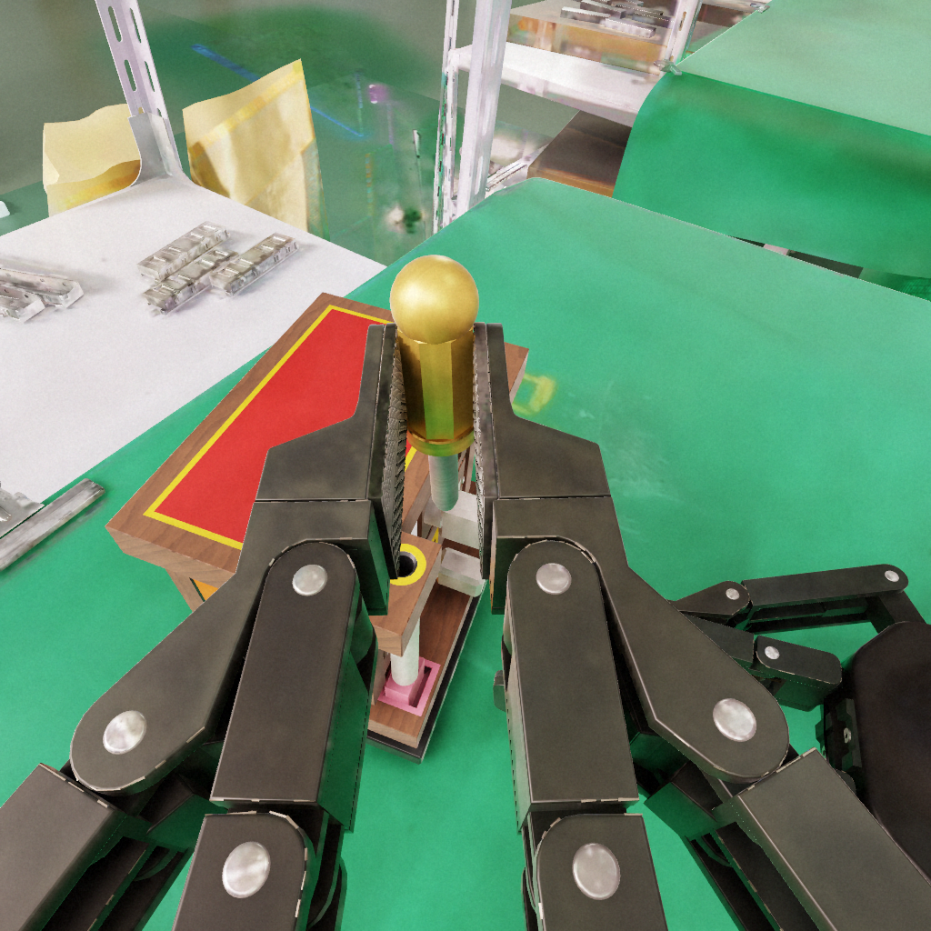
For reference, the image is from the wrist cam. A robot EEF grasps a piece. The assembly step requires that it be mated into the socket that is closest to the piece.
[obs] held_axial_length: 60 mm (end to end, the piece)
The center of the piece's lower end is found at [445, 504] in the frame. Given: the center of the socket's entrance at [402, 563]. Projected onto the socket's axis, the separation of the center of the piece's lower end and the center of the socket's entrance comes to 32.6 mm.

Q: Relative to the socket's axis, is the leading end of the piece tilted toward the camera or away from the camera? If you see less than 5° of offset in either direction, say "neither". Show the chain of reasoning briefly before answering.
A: If it were straight, the piece would be seen about 36° from end-on
It's seen about 37° from end-on
Its tail end leans 37 - 36 = 1° away from the camera, so its leading end points toward the camera
Final answer: neither
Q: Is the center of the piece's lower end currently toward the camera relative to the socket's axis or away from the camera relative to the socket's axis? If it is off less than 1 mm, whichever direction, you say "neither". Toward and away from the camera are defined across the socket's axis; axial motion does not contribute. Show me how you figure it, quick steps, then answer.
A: Leading end at [445, 504], socket at [402, 563]
Gap along the axis ≈ 32.6 mm
Pushed straight in, it lands at [439, 576]
Its miss has a component of 11.5 px toward the camera
Scale that way ≈ 3.26 px/mm
Offset = 11.5 / 3.26 = 3.5 mm
Final answer: toward
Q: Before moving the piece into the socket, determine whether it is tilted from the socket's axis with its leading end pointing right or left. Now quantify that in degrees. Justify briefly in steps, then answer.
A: Leading end at [445, 504]
50 mm back along its center line: [435, 318]
If it were straight, that would be at [460, 320]
The difference has a component of 25.1 px left
At about 6.22 px/mm, that's 25.1 / 6.22 = 4.0 mm
Its tail end leans asin(4.0 / 50) = 5° that way, so its leading end points right
Final answer: right, 5°
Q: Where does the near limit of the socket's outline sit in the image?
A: [401, 575]
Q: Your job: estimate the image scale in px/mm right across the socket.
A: 3.7
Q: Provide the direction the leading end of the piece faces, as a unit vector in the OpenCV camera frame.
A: [0.01, 0.65, 0.76]
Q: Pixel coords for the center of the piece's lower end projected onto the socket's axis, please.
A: [400, 490]
